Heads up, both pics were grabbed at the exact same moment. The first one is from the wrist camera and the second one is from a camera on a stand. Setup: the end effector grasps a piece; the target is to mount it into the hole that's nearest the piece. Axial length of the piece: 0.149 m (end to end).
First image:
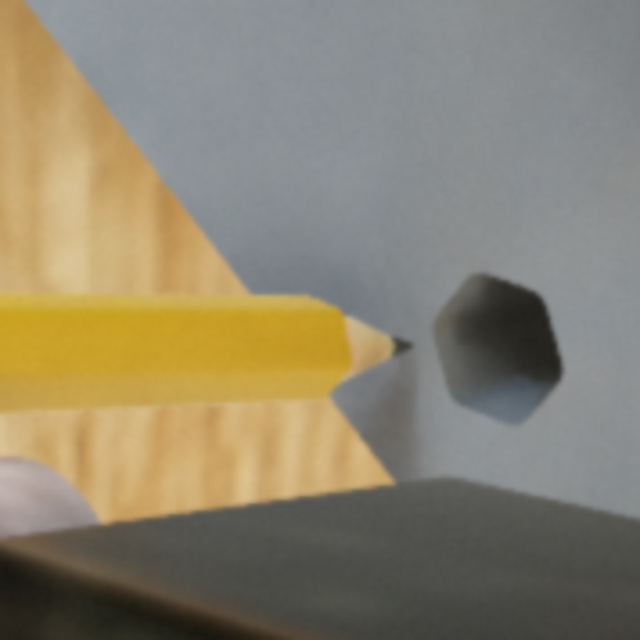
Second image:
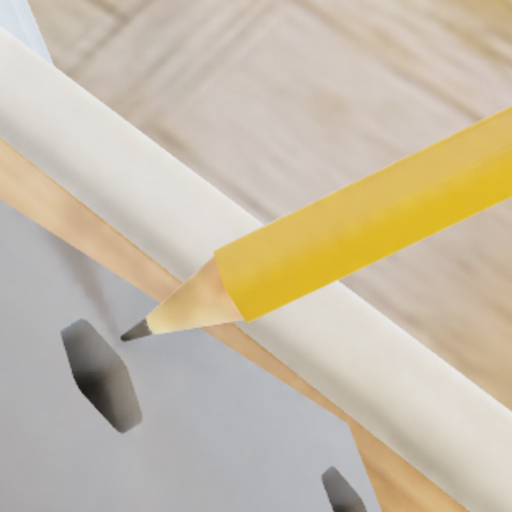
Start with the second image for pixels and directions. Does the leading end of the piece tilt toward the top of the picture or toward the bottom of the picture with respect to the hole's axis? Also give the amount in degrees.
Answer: 5 deg up

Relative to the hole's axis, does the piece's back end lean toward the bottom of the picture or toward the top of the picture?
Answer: down

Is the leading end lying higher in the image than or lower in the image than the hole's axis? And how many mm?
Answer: 2 mm higher

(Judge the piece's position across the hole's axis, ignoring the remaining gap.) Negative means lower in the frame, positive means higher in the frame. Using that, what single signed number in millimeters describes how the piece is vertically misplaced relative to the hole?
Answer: +2 mm

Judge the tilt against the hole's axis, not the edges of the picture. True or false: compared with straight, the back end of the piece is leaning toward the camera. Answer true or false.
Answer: false

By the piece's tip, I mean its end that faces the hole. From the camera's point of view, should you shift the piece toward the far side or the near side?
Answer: The near side

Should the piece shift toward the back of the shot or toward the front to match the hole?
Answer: Toward the front
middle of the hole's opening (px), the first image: (496, 348)
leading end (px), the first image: (410, 345)
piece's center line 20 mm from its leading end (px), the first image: (238, 349)
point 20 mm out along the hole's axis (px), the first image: (337, 381)
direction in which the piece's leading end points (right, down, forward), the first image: [0.71, 0.07, 0.70]
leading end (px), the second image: (121, 339)
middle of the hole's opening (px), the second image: (102, 374)
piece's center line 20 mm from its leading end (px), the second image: (313, 246)
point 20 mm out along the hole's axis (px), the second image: (291, 262)
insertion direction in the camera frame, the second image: [-0.84, 0.51, 0.21]
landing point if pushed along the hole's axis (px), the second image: (118, 340)
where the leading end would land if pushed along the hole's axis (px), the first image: (412, 345)

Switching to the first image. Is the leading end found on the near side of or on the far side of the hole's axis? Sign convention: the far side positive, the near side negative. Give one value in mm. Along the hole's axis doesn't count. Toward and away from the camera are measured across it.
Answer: 8

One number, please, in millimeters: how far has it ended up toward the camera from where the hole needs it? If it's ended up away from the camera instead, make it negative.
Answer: -8 mm
